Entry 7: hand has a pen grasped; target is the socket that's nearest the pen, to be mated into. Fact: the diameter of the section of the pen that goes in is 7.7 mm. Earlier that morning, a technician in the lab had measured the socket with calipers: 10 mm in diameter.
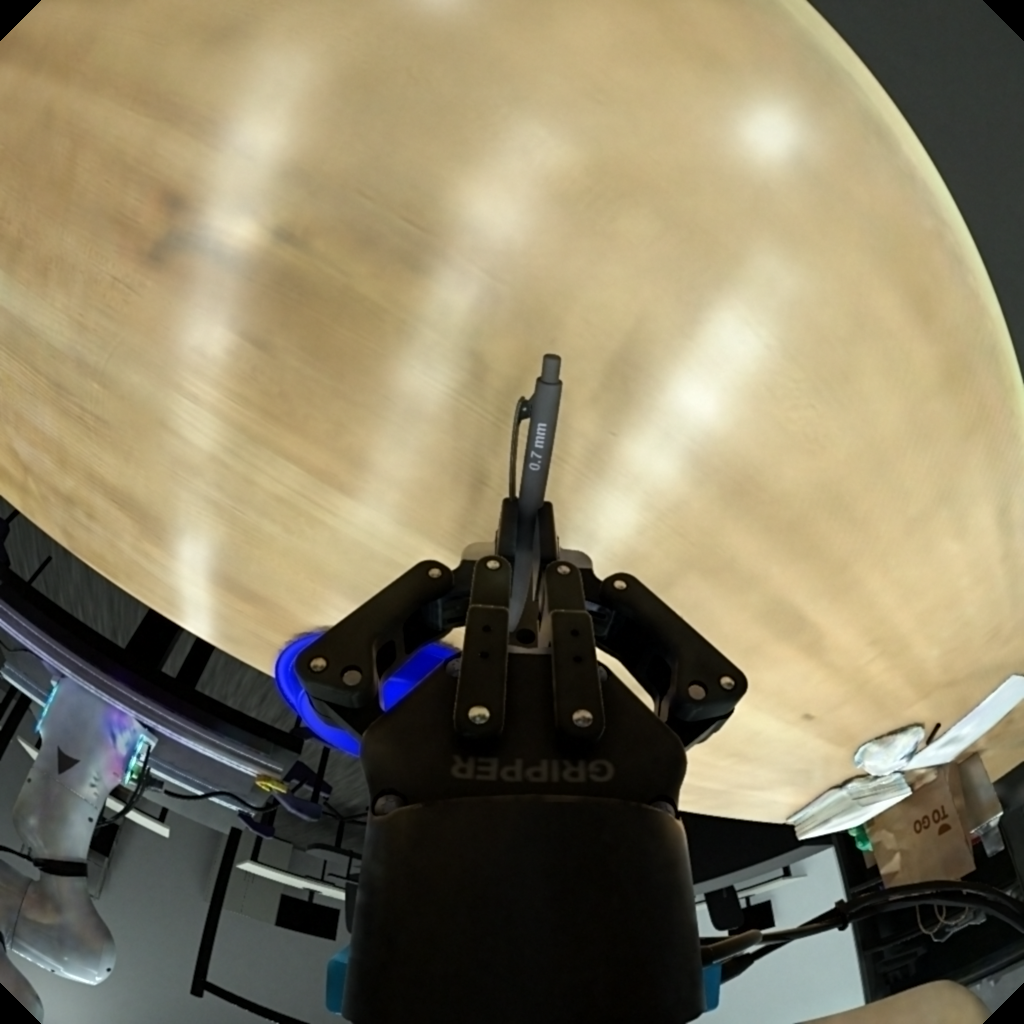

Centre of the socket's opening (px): [525, 636]
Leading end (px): [510, 628]
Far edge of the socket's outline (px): [526, 628]
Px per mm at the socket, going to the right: 2.0
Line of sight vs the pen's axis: 40 deg
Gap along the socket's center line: 0.3 mm
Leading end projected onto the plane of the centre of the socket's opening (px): [510, 629]
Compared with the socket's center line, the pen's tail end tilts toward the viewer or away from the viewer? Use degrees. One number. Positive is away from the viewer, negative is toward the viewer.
0
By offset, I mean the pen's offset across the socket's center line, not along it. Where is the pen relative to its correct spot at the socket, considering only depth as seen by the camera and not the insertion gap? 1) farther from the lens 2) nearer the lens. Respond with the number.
1
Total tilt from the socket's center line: 0 deg
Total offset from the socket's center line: 8.4 mm
